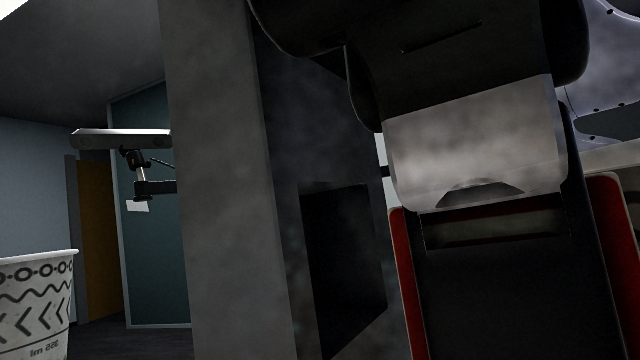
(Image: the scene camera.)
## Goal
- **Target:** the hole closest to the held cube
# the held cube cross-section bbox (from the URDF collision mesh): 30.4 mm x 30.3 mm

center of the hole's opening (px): x=349, y=254
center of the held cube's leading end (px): x=423, y=283
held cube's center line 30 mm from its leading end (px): x=617, y=274
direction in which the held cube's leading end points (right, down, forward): [-0.85, 0.20, 0.49]
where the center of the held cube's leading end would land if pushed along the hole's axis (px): x=361, y=285
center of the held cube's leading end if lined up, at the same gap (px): x=413, y=249
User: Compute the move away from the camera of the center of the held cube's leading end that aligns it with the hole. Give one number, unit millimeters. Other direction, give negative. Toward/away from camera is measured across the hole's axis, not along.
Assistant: -4
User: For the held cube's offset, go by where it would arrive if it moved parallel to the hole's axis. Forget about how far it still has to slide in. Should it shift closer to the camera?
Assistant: Yes
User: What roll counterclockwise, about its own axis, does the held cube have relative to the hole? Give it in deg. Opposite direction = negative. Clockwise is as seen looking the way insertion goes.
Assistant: -3
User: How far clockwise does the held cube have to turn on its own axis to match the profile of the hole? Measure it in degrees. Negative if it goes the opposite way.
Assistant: -3
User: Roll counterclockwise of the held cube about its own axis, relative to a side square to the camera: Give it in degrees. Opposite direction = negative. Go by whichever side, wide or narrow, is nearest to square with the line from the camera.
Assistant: 10
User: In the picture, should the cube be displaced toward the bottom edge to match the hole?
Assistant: No
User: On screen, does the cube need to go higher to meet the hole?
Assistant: Yes
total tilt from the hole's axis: 1 deg
